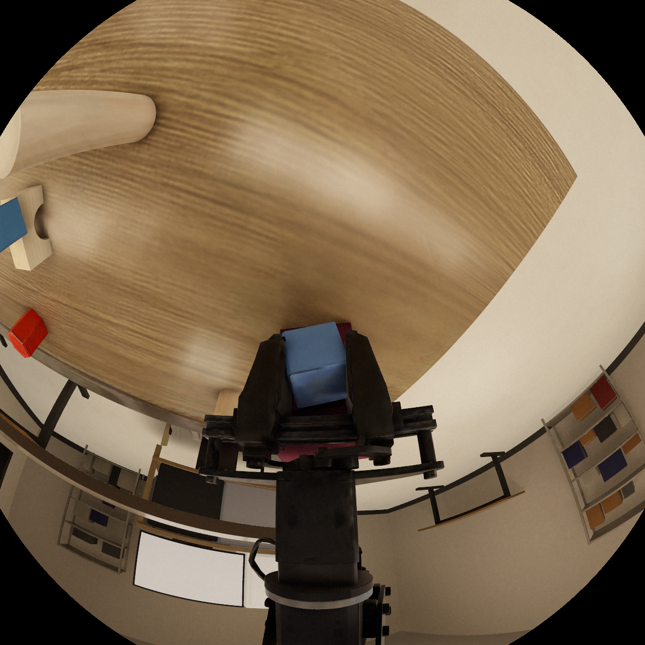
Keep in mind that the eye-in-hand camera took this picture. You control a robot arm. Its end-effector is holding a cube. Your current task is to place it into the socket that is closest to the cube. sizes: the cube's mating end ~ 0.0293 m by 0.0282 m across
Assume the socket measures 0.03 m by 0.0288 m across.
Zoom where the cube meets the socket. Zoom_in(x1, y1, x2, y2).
zoom_in(270, 310, 370, 410)
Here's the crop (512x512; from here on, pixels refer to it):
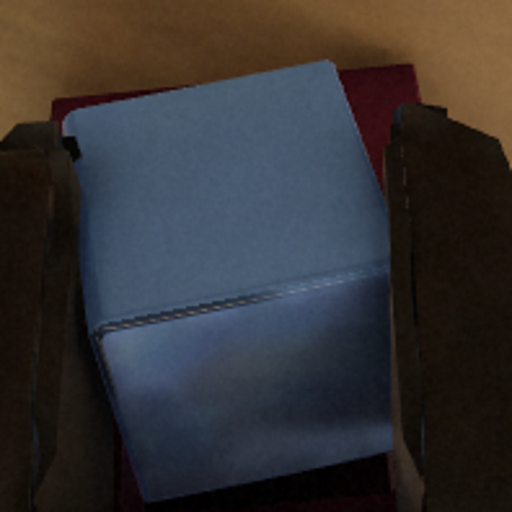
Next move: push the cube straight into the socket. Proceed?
No. Twist the cube 9° clockwise, as seen from its tail end. Then guide it straight in.
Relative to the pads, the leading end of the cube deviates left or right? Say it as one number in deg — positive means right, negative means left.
1
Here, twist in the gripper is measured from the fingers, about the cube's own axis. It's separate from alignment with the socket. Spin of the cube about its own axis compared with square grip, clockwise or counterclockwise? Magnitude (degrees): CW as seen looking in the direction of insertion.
Counterclockwise, 11°
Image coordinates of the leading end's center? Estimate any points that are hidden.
(253, 371)
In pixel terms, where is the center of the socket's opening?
(252, 391)
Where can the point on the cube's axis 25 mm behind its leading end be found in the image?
(223, 215)
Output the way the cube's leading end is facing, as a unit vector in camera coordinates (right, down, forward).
[0.10, 0.76, 0.64]
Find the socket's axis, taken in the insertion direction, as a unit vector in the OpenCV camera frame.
[0.09, 0.77, 0.63]
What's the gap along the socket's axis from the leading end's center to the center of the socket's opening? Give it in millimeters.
3 mm
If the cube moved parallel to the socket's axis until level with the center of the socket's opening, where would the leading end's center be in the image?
(256, 390)
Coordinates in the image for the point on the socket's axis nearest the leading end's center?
(248, 373)
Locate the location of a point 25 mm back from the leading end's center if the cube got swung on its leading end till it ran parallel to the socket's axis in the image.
(226, 212)
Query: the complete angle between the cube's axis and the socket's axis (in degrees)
1°
